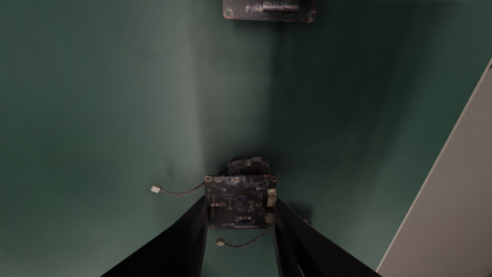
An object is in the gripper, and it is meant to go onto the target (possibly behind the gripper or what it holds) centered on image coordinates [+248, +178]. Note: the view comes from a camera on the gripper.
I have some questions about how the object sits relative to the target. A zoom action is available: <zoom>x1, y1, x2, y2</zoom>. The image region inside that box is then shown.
<zoom>190, 150, 300, 260</zoom>
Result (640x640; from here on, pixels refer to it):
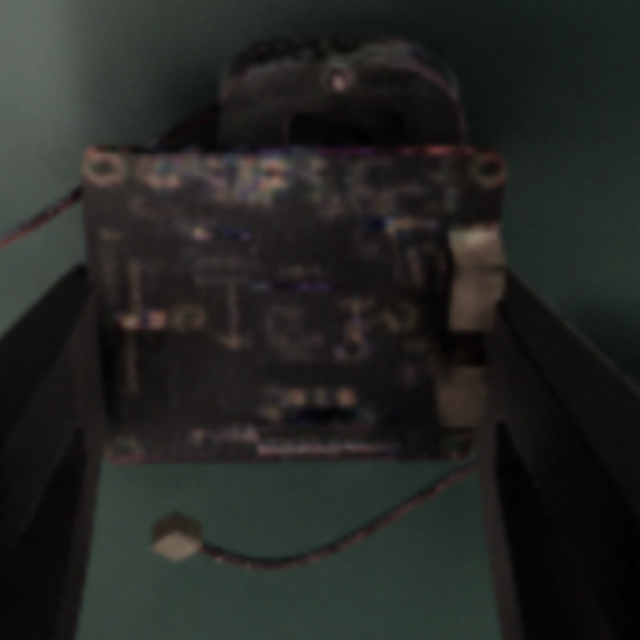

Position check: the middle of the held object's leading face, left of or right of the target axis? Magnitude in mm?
Left, 5.0 mm

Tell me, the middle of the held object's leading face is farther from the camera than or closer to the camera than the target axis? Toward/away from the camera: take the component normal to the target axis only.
Farther

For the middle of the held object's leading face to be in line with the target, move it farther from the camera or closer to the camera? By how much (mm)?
Closer, 8.2 mm

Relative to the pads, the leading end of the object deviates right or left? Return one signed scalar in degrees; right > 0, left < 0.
0
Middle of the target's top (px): x=337, y=163
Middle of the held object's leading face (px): x=291, y=305
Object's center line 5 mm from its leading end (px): x=291, y=344
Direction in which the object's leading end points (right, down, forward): [-0.04, -0.39, 0.92]
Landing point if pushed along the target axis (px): x=291, y=228
